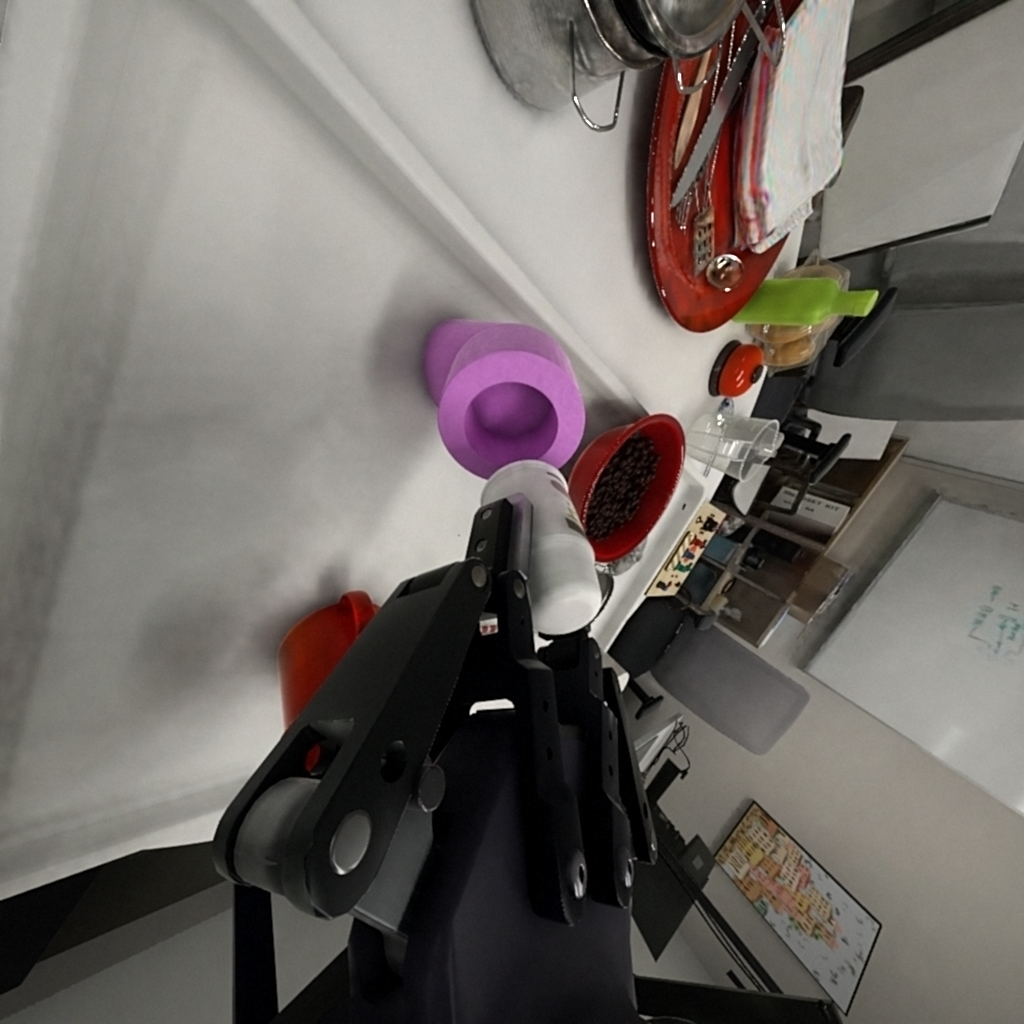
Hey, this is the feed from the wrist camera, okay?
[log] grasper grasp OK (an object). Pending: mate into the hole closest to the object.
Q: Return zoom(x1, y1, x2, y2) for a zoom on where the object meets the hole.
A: zoom(310, 380, 740, 810)
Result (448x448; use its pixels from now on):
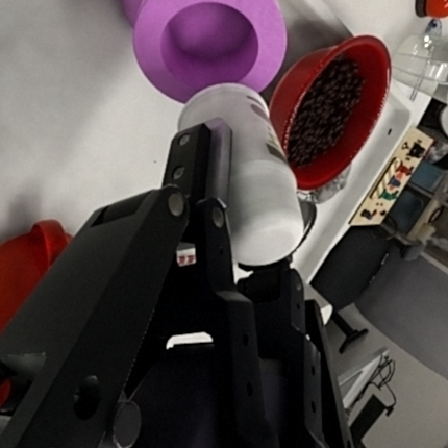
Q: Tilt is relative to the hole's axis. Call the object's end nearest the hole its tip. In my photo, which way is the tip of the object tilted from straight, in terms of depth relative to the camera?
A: Away from the camera
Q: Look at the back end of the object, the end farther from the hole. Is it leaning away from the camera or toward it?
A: Toward it
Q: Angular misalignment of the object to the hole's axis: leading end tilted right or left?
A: left
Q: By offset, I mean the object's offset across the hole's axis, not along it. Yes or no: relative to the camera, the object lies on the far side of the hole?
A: Yes
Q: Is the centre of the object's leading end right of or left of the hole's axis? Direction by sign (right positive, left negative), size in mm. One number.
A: 6
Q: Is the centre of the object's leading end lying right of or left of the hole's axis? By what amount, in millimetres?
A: right, 6 mm
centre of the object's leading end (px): [222, 123]
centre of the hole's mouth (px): [209, 50]
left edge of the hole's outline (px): [160, 51]
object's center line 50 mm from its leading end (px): [250, 198]
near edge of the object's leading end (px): [222, 83]
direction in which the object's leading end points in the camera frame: [-0.18, -0.60, 0.78]
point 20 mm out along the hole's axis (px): [209, 74]
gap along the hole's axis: 19 mm
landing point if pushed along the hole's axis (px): [222, 99]
